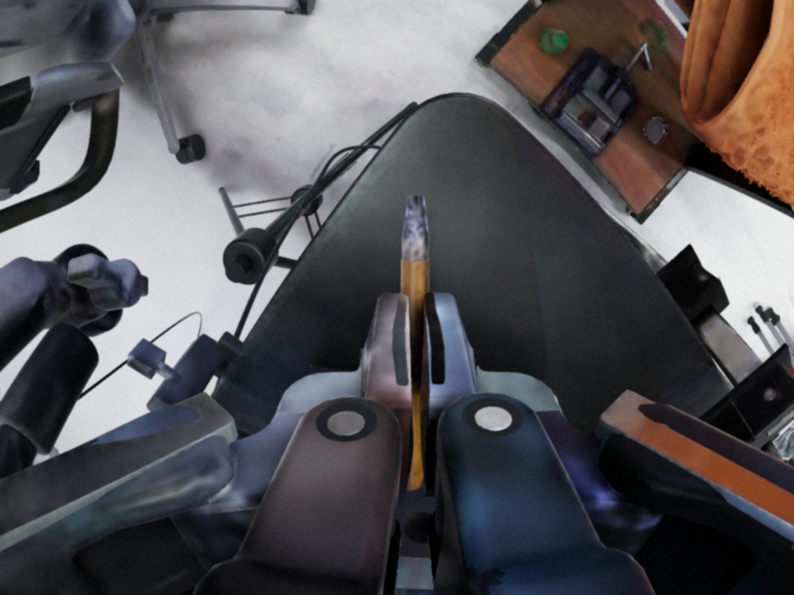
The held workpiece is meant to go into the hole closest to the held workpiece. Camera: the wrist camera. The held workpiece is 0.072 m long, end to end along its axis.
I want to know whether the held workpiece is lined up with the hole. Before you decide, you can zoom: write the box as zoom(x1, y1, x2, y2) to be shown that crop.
zoom(300, 370, 490, 560)
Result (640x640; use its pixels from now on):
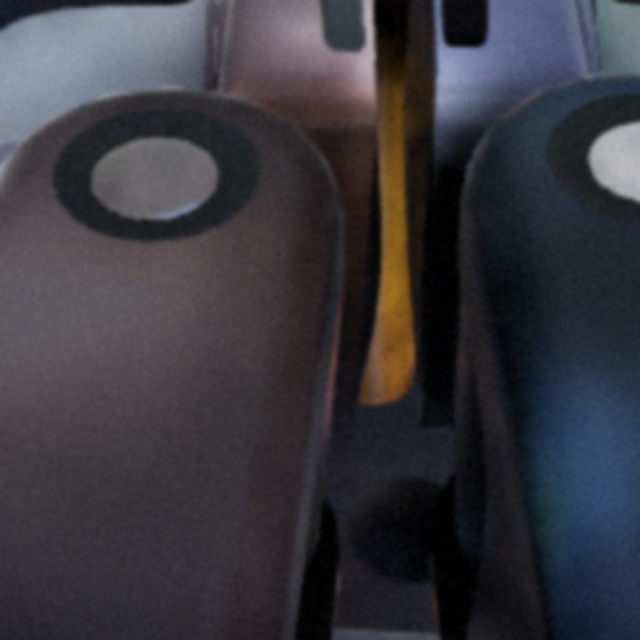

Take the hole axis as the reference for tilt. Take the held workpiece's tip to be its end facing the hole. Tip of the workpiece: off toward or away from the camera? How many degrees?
Toward, 12°

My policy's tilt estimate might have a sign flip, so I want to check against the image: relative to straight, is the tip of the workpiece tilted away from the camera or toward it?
The tip is tilted toward the camera.

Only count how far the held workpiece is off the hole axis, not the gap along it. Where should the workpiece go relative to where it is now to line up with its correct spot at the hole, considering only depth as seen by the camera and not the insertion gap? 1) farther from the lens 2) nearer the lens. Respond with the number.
2

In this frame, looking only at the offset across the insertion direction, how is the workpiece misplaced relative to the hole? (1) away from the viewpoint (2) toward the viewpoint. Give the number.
1

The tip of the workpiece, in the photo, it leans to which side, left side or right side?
right

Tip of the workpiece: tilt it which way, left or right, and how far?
10° to the left
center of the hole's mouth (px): (408, 528)
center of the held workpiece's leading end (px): (373, 385)
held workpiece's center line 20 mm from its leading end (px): (378, 180)
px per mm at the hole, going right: 12.4
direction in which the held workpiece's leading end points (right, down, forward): [0.00, 0.97, 0.26]
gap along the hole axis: 0.0093 m
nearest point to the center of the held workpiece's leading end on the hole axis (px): (428, 474)
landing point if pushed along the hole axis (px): (357, 444)
